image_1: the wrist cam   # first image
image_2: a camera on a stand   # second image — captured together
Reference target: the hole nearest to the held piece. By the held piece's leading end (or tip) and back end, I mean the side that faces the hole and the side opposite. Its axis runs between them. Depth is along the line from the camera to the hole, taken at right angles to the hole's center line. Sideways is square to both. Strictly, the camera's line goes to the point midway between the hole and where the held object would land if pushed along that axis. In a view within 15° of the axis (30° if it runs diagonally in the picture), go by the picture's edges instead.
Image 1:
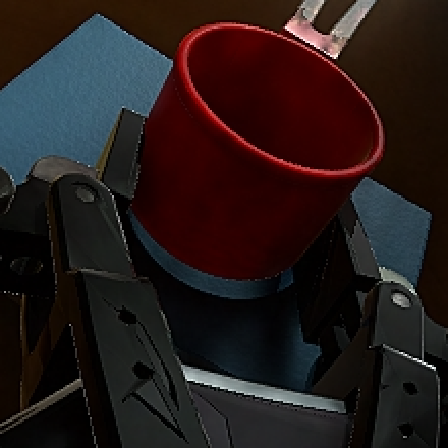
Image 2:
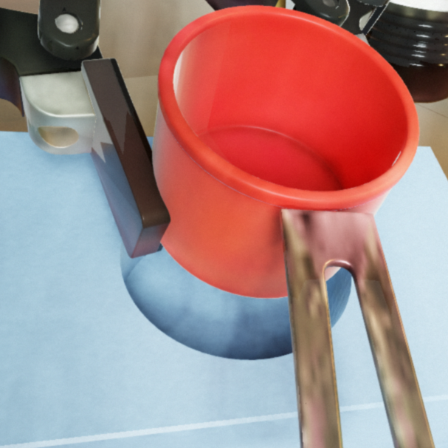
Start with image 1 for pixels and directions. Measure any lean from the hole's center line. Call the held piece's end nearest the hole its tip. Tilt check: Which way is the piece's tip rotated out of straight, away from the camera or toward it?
The tip is rotated 8° toward the camera.
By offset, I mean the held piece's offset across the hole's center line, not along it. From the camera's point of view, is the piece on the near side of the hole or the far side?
The near side.
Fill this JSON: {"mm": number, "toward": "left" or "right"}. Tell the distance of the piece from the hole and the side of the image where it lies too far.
{"mm": 2.6, "toward": "left"}
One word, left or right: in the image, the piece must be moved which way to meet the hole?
right
